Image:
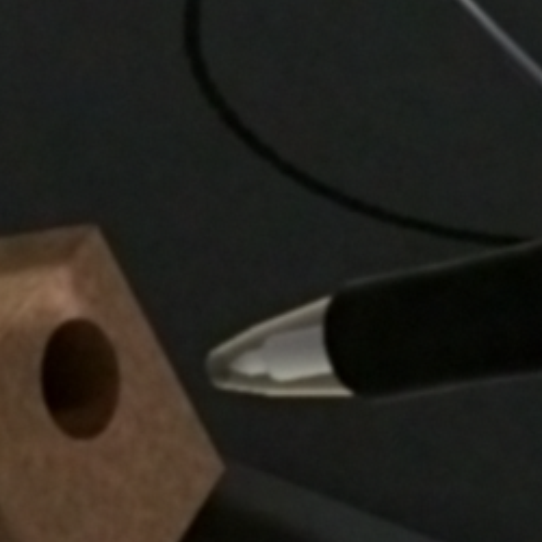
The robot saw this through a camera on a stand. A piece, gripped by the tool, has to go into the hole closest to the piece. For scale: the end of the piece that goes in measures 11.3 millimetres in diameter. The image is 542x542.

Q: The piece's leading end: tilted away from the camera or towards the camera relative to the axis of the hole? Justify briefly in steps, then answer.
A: If it were straight, the piece would be seen about 55° from end-on
It's seen about 50° from end-on
Its back end leans 55 - 50 = 5° towards the camera, so its leading end points away from the camera
So: away

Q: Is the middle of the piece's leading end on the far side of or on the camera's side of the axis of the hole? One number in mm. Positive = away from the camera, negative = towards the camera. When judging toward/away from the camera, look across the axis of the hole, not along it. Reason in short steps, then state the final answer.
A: Leading end at (218, 368), hole at (81, 378)
Gap along the axis ≈ 18.3 mm
Pushed straight in, it lands at (79, 377)
Its miss has a component of 1.8 px towards the camera
Scale that way ≈ 5.92 px/mm
Offset = 1.8 / 5.92 = 0.3 mm
So: -0.3

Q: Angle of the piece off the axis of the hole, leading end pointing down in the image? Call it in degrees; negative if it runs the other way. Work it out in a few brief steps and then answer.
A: Leading end at (218, 368)
20 mm back along its center line: (384, 337)
If it were straight, that would be at (398, 358)
The difference has a component of 21.5 px up in the image
At about 11.02 px/mm, that's 21.5 / 11.02 = 2.0 mm
Its back end leans asin(2.0 / 20) = 6° that way, so its leading end points down in the image
So: 6

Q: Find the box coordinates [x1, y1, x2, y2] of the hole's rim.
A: [40, 317, 120, 441]

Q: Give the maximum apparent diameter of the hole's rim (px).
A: 124

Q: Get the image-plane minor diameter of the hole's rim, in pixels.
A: 80

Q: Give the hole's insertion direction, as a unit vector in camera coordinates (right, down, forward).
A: [-0.72, 0.11, 0.68]

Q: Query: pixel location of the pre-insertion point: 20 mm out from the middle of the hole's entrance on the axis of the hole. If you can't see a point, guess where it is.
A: (233, 369)

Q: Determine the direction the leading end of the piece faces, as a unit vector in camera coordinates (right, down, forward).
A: [-0.64, 0.21, 0.74]

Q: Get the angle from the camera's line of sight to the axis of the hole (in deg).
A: 50

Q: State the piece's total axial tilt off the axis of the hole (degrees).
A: 8
